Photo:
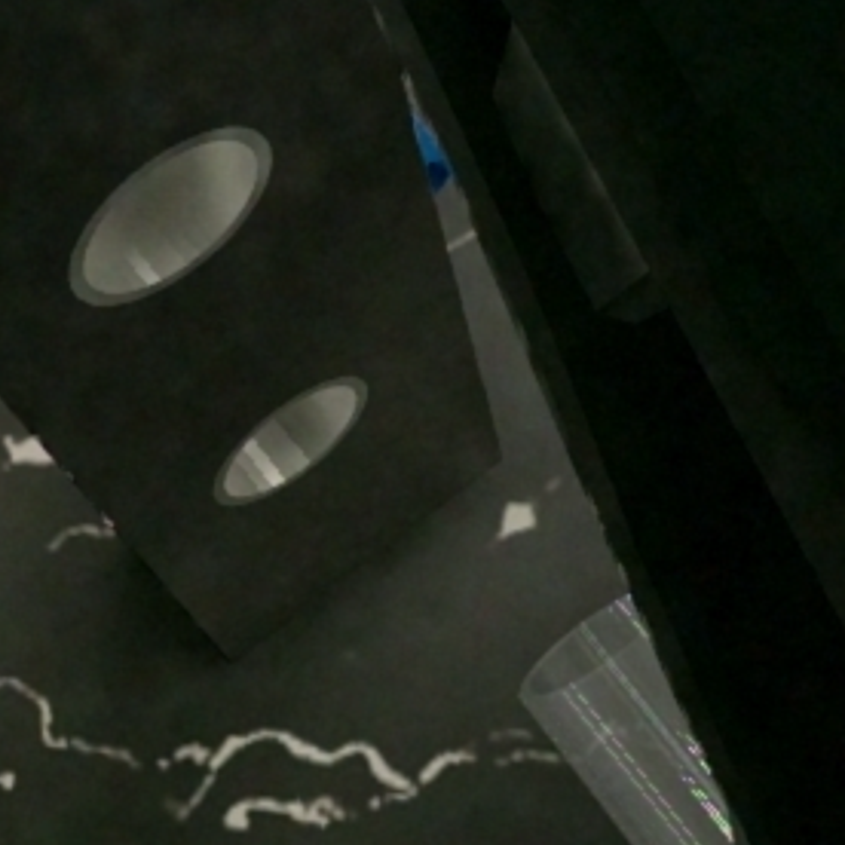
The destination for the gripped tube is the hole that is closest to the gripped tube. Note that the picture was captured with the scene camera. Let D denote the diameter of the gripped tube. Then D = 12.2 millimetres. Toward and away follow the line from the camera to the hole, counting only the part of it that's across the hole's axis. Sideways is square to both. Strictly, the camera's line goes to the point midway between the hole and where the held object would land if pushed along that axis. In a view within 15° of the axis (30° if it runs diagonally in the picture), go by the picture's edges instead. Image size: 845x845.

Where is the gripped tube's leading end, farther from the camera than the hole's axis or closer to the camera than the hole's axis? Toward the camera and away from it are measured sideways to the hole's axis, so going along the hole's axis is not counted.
Closer

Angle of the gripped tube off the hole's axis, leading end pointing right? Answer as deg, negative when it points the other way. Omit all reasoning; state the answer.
2

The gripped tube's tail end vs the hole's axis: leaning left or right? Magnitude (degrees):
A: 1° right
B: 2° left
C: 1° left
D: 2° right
B
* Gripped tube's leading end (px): (595, 644)
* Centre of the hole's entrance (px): (171, 218)
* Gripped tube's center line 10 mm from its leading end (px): (695, 770)
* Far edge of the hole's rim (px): (201, 253)
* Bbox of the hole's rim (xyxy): [83, 140, 256, 292]
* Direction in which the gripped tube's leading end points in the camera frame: [-0.48, -0.69, 0.53]
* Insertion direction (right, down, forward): [-0.53, -0.69, 0.49]
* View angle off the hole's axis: 63°
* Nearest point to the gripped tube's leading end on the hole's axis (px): (556, 683)
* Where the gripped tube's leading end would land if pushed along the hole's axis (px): (200, 179)
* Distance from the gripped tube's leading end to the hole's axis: 4 mm
